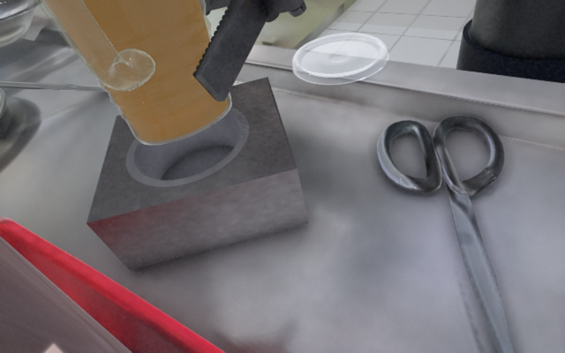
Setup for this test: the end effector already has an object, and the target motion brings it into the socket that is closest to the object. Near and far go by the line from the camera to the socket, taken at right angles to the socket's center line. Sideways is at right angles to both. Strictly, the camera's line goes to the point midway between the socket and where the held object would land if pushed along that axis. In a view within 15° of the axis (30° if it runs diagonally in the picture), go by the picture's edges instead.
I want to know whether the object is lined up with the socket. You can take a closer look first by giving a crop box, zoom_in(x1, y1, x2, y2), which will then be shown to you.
zoom_in(50, 0, 310, 260)
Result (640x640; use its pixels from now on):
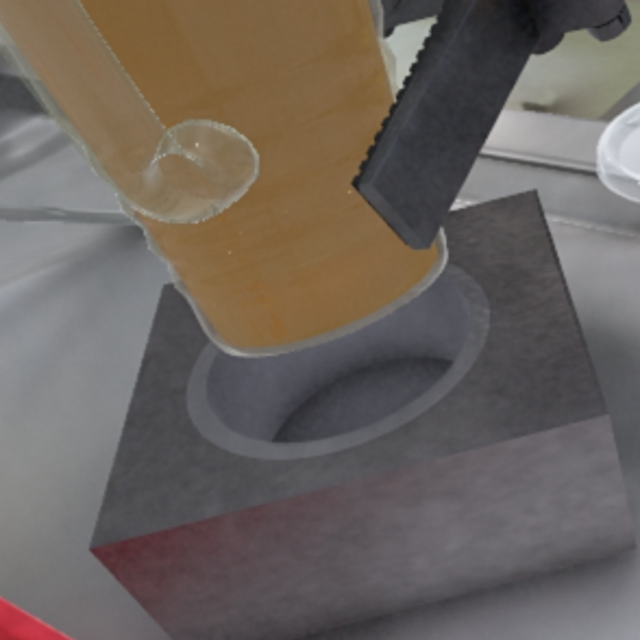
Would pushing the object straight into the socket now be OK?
Not yet. Swing the object's top 13° toward the camera, pivoting on its leading end. Shift the object 4.2 mm left and 7.7 mm toward the camera. Then guide it straight in.
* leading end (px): [334, 297]
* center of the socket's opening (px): [338, 344]
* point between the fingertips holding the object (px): [255, 260]
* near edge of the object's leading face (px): [354, 337]
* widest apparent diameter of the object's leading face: 246 px
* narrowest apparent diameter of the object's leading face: 80 px
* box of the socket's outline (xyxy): [206, 265, 469, 442]
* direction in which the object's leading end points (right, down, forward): [0.27, 0.80, 0.53]
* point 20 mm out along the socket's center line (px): [309, 282]
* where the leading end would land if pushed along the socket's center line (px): [346, 323]
